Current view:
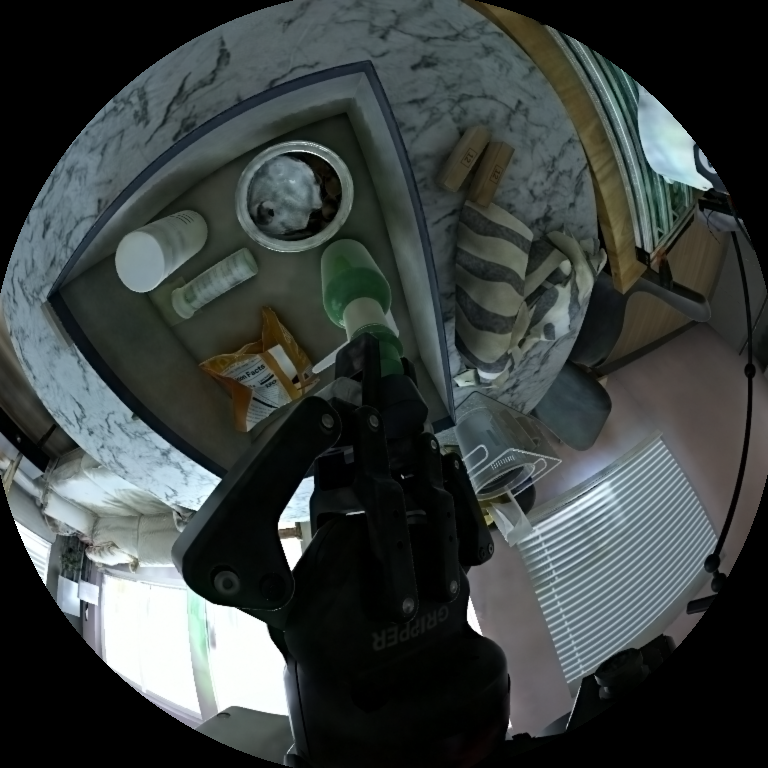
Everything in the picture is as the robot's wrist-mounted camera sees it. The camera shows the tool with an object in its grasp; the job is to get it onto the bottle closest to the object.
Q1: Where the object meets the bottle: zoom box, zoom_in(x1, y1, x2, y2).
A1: zoom_in(330, 300, 460, 430)
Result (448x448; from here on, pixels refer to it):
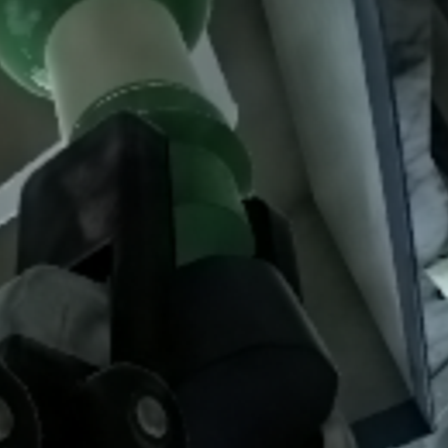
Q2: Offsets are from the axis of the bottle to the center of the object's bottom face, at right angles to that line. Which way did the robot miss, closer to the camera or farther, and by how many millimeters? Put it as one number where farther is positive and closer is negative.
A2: -2.3 mm
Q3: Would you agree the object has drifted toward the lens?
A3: Yes
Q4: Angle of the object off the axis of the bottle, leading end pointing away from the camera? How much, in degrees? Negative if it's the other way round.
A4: 0
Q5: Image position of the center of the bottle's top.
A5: (183, 262)
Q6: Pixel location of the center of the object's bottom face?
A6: (205, 325)
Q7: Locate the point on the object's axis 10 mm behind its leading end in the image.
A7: (231, 385)
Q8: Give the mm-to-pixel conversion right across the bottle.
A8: 7.6
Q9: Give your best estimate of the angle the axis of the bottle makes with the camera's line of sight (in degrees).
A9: 43°
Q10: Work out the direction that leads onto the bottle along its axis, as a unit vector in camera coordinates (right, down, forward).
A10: [-0.22, -0.67, 0.71]
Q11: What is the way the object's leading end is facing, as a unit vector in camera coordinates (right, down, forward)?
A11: [-0.28, -0.65, 0.71]
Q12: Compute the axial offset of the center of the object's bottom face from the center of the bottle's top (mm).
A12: 14.1 mm
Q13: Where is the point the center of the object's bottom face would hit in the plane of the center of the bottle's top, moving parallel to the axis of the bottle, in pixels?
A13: (180, 250)
